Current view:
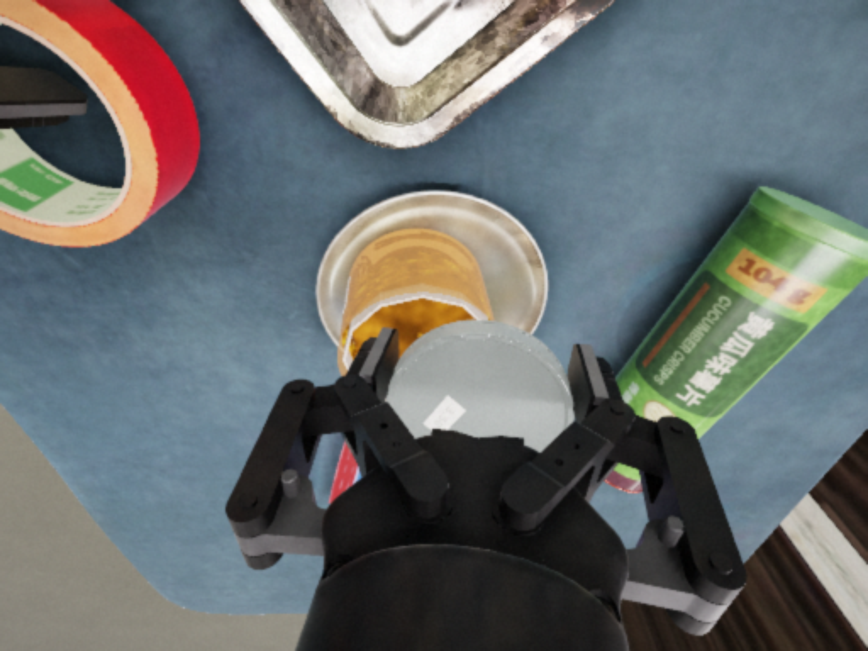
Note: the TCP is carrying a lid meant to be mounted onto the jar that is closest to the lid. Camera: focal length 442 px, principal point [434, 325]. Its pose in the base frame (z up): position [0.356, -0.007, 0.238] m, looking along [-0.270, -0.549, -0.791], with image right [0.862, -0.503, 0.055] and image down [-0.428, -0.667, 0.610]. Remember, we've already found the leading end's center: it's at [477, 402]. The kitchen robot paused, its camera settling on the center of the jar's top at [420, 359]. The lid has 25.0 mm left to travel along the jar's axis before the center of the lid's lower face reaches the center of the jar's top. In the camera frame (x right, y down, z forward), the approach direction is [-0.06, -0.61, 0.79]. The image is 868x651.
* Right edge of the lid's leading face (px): [570, 399]
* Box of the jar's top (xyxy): [344, 297, 495, 410]
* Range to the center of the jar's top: 22.5 cm
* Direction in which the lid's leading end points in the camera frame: [0.12, -0.40, 0.91]
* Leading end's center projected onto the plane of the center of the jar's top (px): [471, 365]
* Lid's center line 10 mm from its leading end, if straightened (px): [480, 418]
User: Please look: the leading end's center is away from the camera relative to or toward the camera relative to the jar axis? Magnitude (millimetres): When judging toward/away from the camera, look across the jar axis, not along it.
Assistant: Away, 8.4 mm
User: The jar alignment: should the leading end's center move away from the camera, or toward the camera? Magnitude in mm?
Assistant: Toward, 8.4 mm
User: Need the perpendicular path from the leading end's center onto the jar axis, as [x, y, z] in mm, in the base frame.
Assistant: [-19.8, 18.2, 0.0]
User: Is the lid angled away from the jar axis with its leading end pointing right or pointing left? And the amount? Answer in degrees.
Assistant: Right, 8.5 degrees
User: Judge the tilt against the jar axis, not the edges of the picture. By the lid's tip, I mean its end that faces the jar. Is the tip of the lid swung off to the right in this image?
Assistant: Yes.
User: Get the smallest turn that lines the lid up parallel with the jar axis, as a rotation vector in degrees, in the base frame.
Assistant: [17, 2, 0]
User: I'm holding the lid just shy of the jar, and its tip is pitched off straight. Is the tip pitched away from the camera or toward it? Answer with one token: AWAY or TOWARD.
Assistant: AWAY
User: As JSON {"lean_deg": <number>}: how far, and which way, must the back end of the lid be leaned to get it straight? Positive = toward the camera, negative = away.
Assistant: {"lean_deg": -14.8}
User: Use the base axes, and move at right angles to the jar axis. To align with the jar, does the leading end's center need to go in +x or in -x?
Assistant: -x
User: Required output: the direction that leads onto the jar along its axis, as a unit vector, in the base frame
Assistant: [0.00, 0.00, -1.00]
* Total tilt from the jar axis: 17.0 degrees
